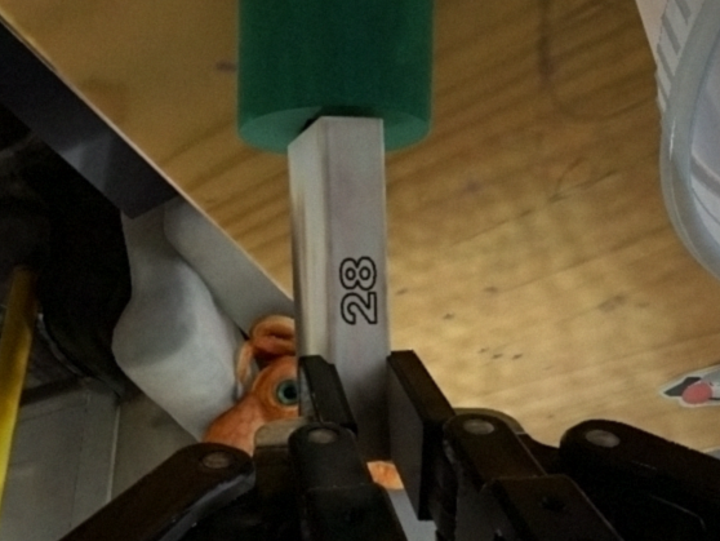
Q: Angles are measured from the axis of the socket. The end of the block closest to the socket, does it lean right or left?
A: It leans left.
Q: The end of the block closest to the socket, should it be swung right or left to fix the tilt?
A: It should be swung right.
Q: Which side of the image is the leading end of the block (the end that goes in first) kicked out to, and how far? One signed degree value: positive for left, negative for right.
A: 3°
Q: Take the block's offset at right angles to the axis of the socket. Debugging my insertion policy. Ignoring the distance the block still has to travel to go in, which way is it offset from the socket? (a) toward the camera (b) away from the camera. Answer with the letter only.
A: a
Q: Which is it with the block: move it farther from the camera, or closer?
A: Move it farther from the camera, 9.6 mm.
